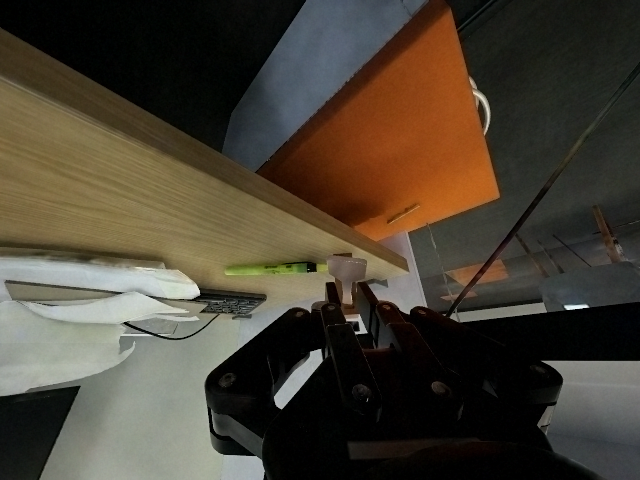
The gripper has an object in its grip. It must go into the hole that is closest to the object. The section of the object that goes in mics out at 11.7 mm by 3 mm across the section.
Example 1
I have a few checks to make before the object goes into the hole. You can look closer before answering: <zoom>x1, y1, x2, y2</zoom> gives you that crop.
<zoom>300, 250, 400, 350</zoom>
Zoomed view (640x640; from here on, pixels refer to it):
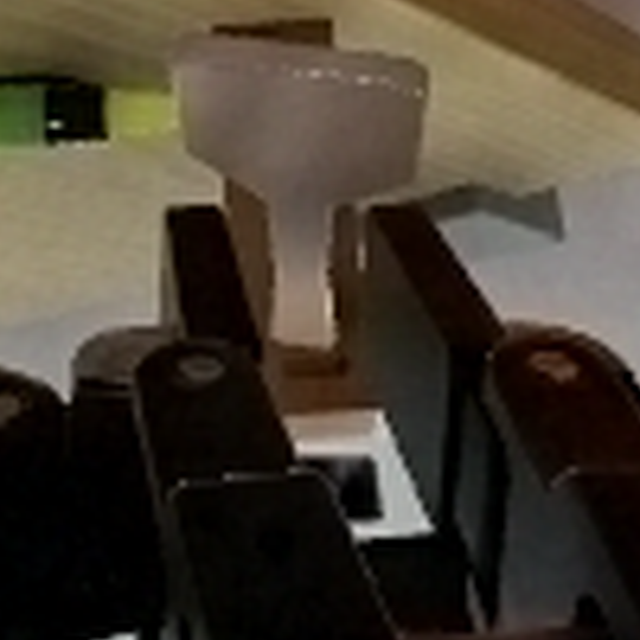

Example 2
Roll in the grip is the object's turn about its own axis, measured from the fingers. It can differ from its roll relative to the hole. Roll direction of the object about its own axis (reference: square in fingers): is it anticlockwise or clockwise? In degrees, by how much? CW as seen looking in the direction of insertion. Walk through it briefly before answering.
Across its leading end, its midline runs from [273, 332] to [332, 342]
Square in the fingers, that would run from [273, 338] to [332, 336]
So it's rolled about 11° clockwise
Answer: 11° clockwise

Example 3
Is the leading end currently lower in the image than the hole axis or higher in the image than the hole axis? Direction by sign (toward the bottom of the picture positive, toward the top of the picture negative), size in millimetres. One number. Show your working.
Leading end at [302, 337], hole at [314, 367]
Gap along the axis ≈ 8.0 mm
Pushed straight in, it lands at [303, 345]
Its miss has a component of 22.2 px toward the top of the picture
Scale that way ≈ 5.53 px/mm
Offset = 22.2 / 5.53 = 4.0 mm
Answer: -4.0

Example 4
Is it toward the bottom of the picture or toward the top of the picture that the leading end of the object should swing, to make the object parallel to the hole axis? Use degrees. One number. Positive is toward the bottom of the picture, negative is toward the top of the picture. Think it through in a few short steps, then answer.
Leading end at [302, 337]
50 mm back along its center line: [301, 284]
If it were straight, that would be at [298, 276]
The difference has a component of 8.3 px toward the bottom of the picture
At about 6.75 px/mm, that's 8.3 / 6.75 = 1.2 mm
Its rear end leans asin(1.2 / 50) = 1° that way, so its leading end points toward the top of the picture
Answer: 1

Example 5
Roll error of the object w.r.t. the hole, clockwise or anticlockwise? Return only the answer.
Clockwise

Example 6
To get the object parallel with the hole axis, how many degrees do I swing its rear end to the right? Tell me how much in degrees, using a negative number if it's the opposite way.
0
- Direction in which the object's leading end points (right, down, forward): [0.12, 0.43, 0.89]
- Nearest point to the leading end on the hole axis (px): [314, 359]
